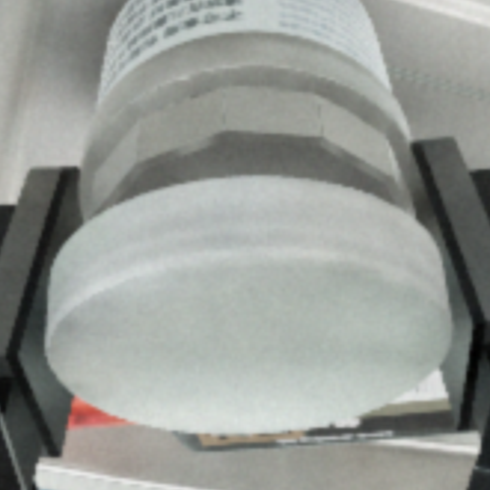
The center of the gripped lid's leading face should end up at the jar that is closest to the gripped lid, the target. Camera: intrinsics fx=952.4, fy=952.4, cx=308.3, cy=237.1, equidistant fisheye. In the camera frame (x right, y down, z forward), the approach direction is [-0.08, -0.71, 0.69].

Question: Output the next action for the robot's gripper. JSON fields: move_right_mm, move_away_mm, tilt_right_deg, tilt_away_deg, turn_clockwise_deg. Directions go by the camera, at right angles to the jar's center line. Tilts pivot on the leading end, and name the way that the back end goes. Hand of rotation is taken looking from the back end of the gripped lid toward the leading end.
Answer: {"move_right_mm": 1.0, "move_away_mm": 0.0, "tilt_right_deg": 0, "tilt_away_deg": -12, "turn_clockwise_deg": 0}
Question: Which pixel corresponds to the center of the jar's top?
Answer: (252, 260)
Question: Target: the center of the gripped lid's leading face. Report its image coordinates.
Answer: (246, 290)
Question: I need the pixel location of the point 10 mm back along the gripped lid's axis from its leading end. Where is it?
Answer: (250, 358)
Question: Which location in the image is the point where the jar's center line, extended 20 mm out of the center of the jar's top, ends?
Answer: (259, 378)
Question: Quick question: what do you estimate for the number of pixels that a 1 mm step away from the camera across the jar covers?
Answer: 5.0
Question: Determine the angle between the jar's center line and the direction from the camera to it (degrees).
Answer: 47
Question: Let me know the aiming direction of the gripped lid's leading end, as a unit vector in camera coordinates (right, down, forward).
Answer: [-0.07, -0.84, 0.53]
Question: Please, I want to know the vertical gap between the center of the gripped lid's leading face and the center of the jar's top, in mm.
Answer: 5.4
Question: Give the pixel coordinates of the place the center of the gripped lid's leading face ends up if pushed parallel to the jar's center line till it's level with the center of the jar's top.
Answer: (245, 261)
